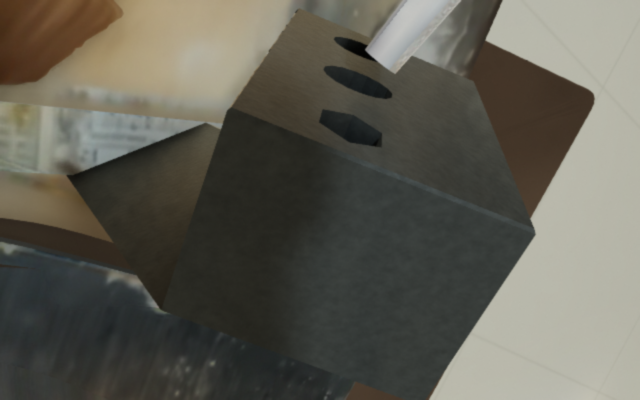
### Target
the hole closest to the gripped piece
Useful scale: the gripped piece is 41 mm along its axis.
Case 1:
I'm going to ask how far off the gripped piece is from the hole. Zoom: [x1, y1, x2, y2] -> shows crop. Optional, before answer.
[290, 0, 490, 200]
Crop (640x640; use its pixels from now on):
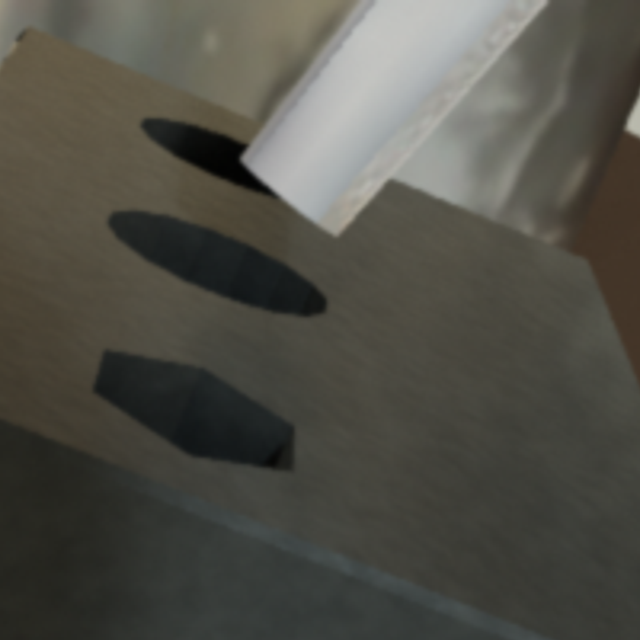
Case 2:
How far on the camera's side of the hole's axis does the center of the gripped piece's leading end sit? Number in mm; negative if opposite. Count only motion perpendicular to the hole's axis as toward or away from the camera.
1.1
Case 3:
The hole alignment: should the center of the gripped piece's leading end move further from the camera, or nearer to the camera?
further
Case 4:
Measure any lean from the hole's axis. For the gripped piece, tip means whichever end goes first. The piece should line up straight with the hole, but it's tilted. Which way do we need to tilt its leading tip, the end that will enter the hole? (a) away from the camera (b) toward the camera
a
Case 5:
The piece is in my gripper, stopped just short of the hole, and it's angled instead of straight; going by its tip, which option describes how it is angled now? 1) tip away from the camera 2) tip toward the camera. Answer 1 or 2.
2
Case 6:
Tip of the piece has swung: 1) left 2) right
1
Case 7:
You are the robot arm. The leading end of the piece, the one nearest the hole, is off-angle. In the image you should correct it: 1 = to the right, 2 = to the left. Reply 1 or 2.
1
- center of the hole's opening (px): [218, 262]
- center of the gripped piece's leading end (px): [287, 198]
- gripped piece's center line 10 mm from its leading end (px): [419, 39]
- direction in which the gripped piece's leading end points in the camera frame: [-0.62, 0.70, 0.36]
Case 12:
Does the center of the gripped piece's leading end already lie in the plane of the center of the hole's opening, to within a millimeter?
no
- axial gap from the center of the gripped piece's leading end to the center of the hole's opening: 4.8 mm
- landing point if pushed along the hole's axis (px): [250, 282]
